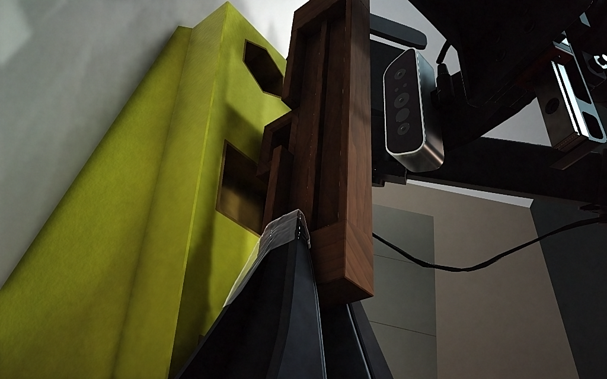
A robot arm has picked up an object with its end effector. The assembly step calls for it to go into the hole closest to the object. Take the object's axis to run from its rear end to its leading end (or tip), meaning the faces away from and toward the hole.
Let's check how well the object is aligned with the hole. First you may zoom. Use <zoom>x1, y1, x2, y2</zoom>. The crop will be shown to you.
<zoom>160, 40, 420, 300</zoom>
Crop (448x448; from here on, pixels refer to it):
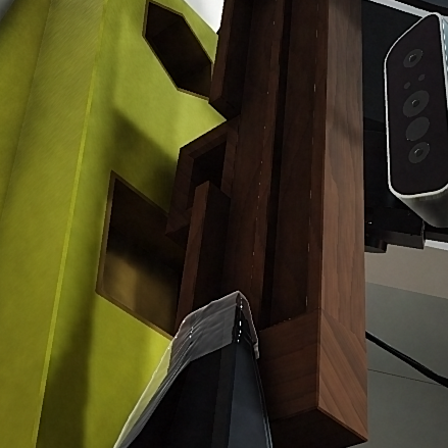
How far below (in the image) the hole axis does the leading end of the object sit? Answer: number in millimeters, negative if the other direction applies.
-3.7
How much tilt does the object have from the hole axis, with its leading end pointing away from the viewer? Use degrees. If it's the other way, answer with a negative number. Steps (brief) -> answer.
If it were straight, the object would be seen about 61° from end-on
It's seen about 56° from end-on
Its rear end leans 61 - 56 = 5° toward the viewer, so its leading end points away from the viewer
Answer: 5
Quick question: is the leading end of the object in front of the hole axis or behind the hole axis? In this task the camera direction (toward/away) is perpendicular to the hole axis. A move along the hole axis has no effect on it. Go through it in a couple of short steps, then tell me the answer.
Leading end at (217, 225), hole at (164, 270)
Gap along the axis ≈ 3.4 mm
Pushed straight in, it lands at (206, 231)
Its miss has a component of 55.0 px away from the viewer
Scale that way ≈ 2.26 px/mm
Offset = 55.0 / 2.26 = 24.3 mm
Answer: Behind
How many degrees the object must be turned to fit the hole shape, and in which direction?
2° counterclockwise
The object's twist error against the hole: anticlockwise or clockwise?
The twist error is clockwise.
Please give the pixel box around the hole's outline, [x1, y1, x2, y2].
[101, 177, 216, 363]
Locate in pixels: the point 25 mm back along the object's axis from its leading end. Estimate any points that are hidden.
(297, 184)
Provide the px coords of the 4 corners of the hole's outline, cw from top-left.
(115, 177), (216, 254), (213, 363), (101, 290)
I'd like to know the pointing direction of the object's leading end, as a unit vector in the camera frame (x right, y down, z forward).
[-0.76, 0.36, 0.55]
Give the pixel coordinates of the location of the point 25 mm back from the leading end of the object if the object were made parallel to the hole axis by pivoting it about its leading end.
(300, 182)
